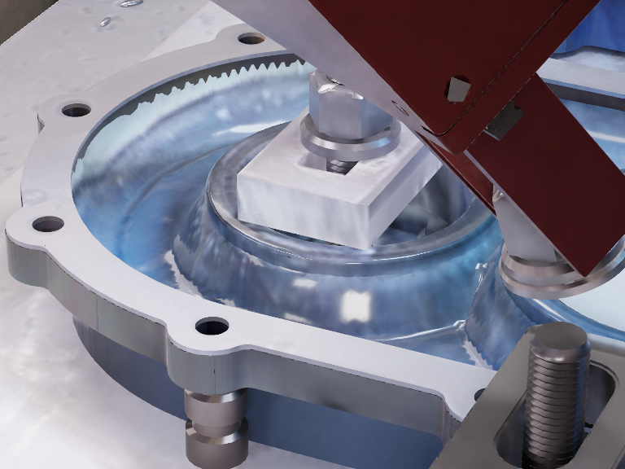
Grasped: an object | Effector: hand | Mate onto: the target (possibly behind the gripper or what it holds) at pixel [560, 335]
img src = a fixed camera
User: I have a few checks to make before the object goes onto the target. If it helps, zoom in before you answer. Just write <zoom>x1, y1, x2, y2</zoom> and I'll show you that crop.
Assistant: <zoom>425, 180, 625, 380</zoom>
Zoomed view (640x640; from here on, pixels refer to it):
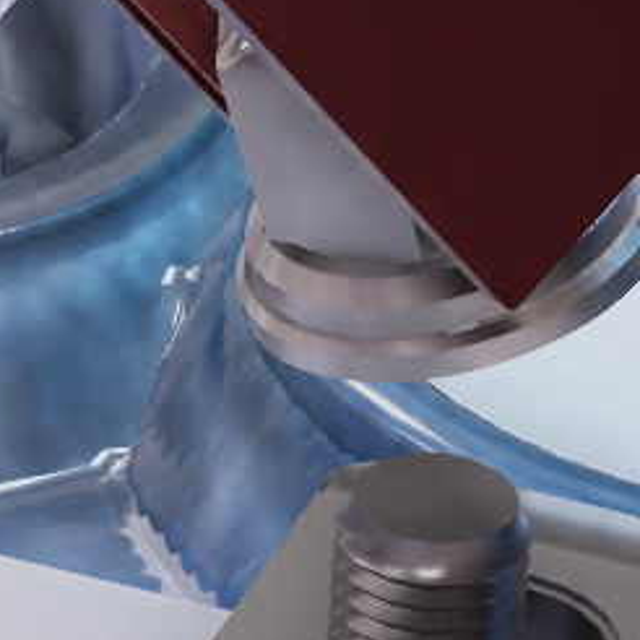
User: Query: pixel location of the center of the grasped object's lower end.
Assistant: x=454, y=255
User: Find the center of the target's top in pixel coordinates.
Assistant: x=434, y=497
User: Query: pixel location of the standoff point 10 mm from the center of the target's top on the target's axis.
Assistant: x=443, y=384
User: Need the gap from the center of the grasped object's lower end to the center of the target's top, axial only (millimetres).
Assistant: 21.2
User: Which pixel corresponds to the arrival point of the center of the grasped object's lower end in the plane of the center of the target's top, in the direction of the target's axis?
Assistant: x=437, y=497
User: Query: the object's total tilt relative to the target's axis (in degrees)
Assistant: 17
